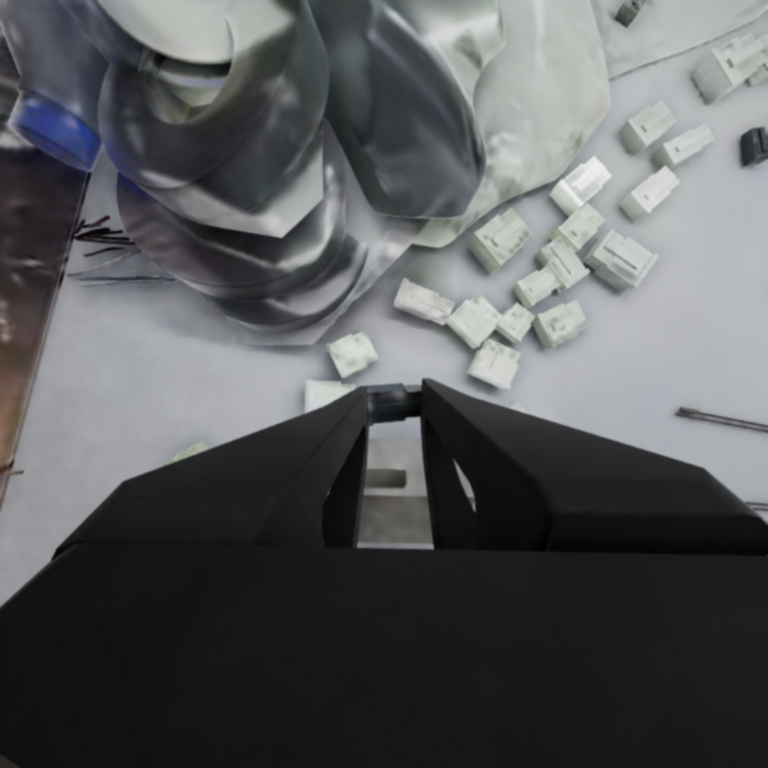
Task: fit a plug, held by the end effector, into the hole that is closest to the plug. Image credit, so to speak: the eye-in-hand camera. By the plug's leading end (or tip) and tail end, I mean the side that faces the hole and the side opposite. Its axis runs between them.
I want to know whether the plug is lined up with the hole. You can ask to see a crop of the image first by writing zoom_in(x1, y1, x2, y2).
zoom_in(300, 350, 470, 520)
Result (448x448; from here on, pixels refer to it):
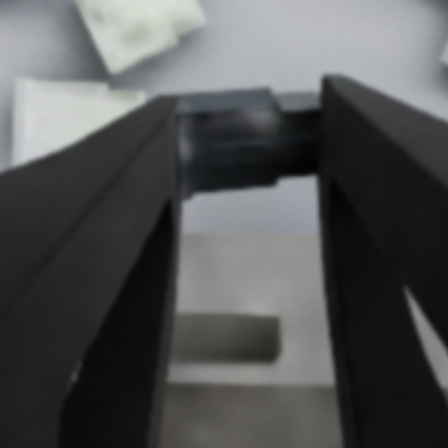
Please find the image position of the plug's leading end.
x=247, y=181
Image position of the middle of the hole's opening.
x=205, y=337
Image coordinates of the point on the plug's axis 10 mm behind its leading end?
x=249, y=112
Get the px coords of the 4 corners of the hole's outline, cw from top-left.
x=133, y=311, x=279, y=314, x=283, y=365, x=126, y=362
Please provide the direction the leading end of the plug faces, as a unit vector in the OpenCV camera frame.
[-0.01, 0.90, 0.43]
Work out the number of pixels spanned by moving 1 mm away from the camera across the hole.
5.1
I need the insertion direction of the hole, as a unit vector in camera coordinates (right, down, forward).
[-0.02, 0.87, 0.50]
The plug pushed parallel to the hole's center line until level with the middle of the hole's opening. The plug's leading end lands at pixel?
x=241, y=337
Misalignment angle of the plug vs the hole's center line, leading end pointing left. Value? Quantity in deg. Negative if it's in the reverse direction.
-1
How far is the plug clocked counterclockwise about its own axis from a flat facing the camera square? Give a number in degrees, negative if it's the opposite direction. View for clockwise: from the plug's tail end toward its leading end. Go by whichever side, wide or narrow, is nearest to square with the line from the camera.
+13
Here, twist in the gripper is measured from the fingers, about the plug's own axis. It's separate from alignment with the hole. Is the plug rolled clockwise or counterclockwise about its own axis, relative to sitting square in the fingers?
Counterclockwise
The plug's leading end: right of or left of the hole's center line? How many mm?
5.3 mm right
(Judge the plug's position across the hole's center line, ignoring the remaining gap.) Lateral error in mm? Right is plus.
5.3 mm
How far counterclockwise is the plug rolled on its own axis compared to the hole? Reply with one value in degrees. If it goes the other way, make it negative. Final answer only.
+11
